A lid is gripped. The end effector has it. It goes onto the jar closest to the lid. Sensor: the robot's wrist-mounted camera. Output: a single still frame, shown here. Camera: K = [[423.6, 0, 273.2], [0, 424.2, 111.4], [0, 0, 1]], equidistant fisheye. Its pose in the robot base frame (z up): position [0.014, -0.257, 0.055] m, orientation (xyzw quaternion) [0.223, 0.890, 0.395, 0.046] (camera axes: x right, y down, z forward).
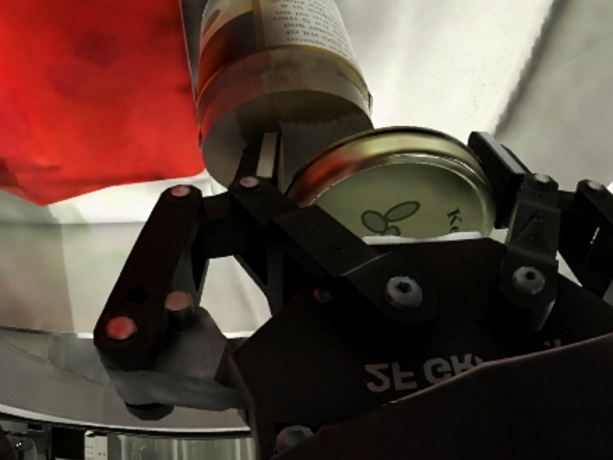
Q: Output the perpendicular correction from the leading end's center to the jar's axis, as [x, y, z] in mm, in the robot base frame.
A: [27.7, -10.6, 0.0]
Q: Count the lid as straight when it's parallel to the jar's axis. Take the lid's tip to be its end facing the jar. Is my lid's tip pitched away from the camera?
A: Yes.
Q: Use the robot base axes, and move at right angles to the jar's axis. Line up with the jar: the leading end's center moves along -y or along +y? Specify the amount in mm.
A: -y, 10.6 mm
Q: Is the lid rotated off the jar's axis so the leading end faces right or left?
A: right
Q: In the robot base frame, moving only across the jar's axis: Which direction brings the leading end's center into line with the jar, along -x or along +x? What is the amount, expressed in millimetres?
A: +x, 27.7 mm
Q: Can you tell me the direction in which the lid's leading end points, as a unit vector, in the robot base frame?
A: [0.01, 0.32, -0.95]
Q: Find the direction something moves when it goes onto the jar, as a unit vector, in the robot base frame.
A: [0.00, 0.00, -1.00]
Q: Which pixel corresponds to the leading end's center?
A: (386, 218)
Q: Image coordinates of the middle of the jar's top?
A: (289, 153)
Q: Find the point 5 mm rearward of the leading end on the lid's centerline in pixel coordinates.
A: (388, 228)
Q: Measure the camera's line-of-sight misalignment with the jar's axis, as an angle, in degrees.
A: 53 degrees
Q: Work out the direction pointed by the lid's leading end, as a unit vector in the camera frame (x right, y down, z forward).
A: [0.04, -0.49, 0.87]
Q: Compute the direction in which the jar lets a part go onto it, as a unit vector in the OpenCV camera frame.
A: [-0.09, -0.72, 0.68]
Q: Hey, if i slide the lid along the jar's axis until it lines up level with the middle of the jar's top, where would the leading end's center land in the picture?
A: (365, 143)
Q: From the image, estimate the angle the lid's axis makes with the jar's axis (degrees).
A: 19 degrees
